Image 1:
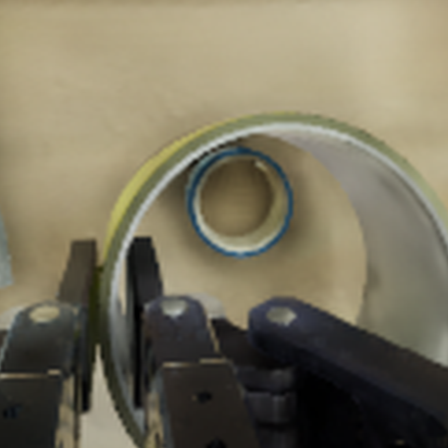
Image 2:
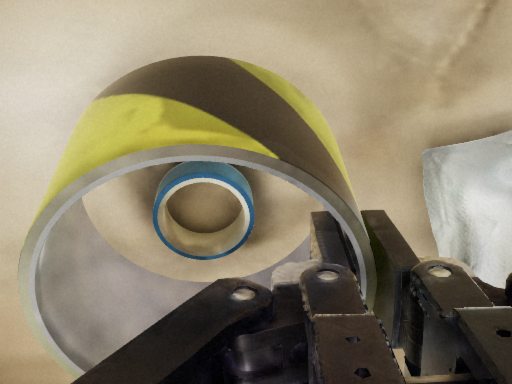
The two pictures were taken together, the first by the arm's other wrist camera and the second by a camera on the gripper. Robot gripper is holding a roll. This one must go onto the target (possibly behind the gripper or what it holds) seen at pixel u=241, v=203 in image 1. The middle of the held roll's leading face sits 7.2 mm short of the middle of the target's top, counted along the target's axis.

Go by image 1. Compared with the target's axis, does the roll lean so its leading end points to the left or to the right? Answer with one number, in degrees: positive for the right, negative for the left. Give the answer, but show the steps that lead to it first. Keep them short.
Leading end at (243, 260)
30 mm back along its center line: (268, 283)
If it were straight, that would be at (268, 291)
The difference has a component of 0.1 px to the right
At about 3.8 px/mm, that's 0.1 / 3.8 = 0.0 mm
Its tail end leans asin(0.0 / 30) = 0° that way
Answer: 0
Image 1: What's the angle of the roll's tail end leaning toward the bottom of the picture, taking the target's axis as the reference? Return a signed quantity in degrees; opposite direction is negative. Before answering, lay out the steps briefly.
Leading end at (243, 260)
30 mm back along its center line: (268, 283)
If it were straight, that would be at (268, 291)
The difference has a component of 7.6 px toward the top of the picture
At about 4.06 px/mm, that's 7.6 / 4.06 = 1.9 mm
Its tail end leans asin(1.9 / 30) = 4° that way, so its leading end points toward the bottom of the picture
Answer: -4
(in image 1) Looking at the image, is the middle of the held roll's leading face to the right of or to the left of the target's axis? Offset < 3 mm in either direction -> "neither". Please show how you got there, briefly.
Leading end at (243, 260), target at (241, 203)
Gap along the axis ≈ 7.2 mm
Pushed straight on, it lands at (238, 254)
Its miss has a component of 3.3 px to the left
Scale that way ≈ 3.04 px/mm
Offset = 3.3 / 3.04 = 1.1 mm
Answer: neither
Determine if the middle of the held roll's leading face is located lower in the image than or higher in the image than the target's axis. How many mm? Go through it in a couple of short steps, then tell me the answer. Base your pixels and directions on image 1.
Leading end at (243, 260), target at (241, 203)
Gap along the axis ≈ 7.2 mm
Pushed straight on, it lands at (238, 254)
Its miss has a component of 51.1 px toward the bottom of the picture
Scale that way ≈ 3.2 px/mm
Offset = 51.1 / 3.2 = 16.0 mm
Answer: 16.0 mm lower
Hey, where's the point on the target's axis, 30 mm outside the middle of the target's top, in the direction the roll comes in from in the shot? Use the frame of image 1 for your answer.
(264, 221)
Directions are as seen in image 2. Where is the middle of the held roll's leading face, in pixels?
(205, 186)
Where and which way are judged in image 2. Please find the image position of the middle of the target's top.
(203, 218)
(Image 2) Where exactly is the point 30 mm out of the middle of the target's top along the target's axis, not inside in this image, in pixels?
(201, 271)
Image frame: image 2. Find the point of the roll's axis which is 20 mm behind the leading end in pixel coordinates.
(203, 223)
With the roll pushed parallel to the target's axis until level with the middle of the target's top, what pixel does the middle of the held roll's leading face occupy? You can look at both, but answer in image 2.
(205, 176)
